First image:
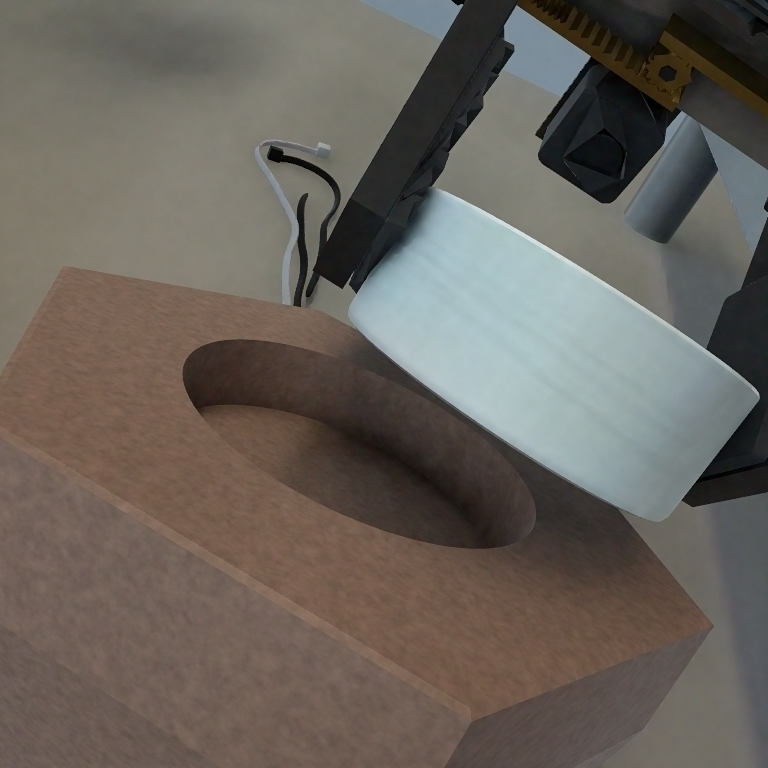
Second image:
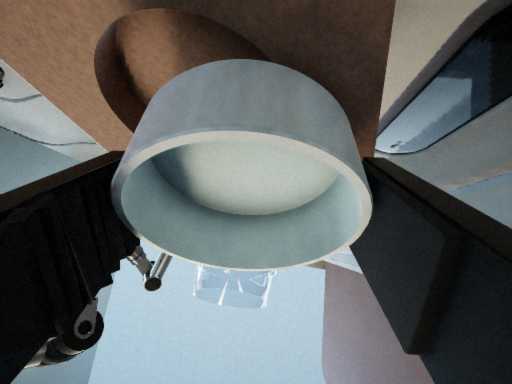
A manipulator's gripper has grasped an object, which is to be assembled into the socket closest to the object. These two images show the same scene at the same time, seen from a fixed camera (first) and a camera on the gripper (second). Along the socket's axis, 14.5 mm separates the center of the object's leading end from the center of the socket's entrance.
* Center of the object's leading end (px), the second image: (247,156)
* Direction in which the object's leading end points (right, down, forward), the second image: [0.04, -0.79, 0.61]
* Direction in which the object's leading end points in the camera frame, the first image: [-0.53, 0.83, 0.16]
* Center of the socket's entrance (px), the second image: (198,115)
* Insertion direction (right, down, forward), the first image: [-0.41, 0.86, 0.30]
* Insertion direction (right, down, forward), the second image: [0.17, -0.86, 0.48]
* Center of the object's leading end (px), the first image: (500,413)
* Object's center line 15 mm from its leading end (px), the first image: (545,345)
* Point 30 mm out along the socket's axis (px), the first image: (432,289)
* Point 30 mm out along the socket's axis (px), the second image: (171,183)
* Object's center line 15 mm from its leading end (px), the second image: (244,191)
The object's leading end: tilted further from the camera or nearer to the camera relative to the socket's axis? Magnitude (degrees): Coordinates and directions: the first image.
9.1° nearer
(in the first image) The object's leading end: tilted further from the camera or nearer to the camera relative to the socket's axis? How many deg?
9.1° nearer
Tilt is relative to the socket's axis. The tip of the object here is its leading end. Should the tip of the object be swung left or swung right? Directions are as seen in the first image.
It should be swung right.
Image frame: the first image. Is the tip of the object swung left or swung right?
It's swung left.
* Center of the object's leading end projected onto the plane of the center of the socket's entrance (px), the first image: (466,477)
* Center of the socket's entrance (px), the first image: (365,430)
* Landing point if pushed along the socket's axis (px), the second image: (254,125)
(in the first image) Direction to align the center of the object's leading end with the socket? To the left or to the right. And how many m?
0.021 m left
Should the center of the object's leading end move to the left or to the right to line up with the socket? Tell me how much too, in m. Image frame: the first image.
0.021 m left
